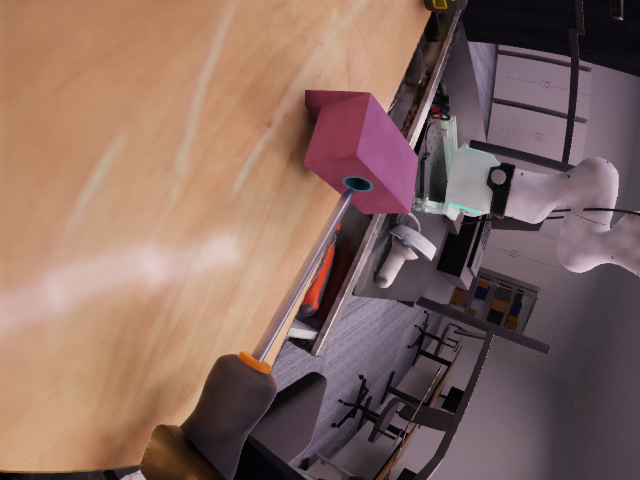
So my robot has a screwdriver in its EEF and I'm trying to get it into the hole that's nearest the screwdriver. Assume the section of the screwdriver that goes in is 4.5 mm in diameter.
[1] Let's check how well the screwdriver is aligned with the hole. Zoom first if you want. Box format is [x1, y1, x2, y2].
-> [290, 150, 420, 280]
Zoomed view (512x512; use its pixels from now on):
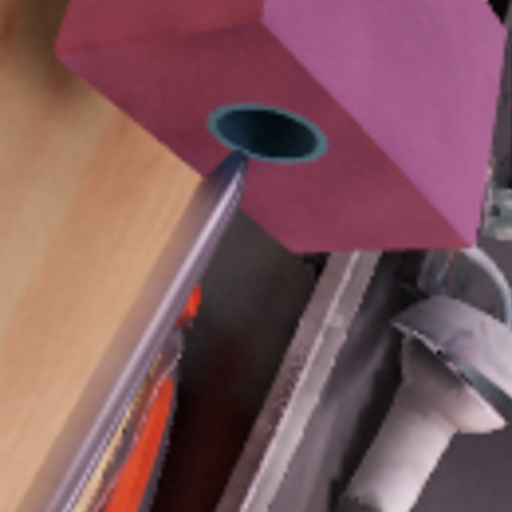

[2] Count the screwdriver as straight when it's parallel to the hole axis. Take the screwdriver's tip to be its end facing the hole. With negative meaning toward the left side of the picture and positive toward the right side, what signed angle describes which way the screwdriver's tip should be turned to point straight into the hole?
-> -15°

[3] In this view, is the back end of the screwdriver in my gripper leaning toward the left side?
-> Yes

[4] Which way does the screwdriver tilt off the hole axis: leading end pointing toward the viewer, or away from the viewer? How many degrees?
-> Away, 1 deg

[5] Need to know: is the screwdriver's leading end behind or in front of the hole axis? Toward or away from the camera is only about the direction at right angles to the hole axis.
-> Behind

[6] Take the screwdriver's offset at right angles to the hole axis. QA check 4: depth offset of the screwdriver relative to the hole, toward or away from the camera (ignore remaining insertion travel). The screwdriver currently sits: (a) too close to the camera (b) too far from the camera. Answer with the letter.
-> b
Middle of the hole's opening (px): [267, 134]
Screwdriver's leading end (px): [241, 154]
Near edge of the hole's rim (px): [273, 111]
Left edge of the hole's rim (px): [216, 122]
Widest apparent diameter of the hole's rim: 103 px
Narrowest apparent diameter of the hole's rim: 46 px
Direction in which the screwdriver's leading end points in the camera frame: [0.48, -0.84, 0.27]
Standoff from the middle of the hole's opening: 1.6 mm
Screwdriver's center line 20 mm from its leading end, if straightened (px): [194, 351]
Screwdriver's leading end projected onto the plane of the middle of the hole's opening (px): [244, 140]
